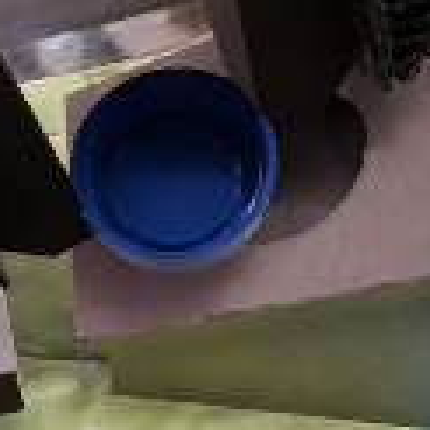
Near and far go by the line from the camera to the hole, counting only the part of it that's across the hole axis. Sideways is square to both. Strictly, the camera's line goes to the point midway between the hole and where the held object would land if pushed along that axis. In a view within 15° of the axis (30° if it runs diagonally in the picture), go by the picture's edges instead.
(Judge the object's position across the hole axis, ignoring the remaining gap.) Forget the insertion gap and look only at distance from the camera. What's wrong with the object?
Too far from the camera.
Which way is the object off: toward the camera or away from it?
Away from the camera, 2 mm.
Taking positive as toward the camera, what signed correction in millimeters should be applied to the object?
+2 mm
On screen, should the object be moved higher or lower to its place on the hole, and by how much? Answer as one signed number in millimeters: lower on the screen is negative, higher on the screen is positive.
+14 mm
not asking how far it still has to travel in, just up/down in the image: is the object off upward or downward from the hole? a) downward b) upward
a
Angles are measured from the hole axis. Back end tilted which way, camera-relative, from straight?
Toward the camera.
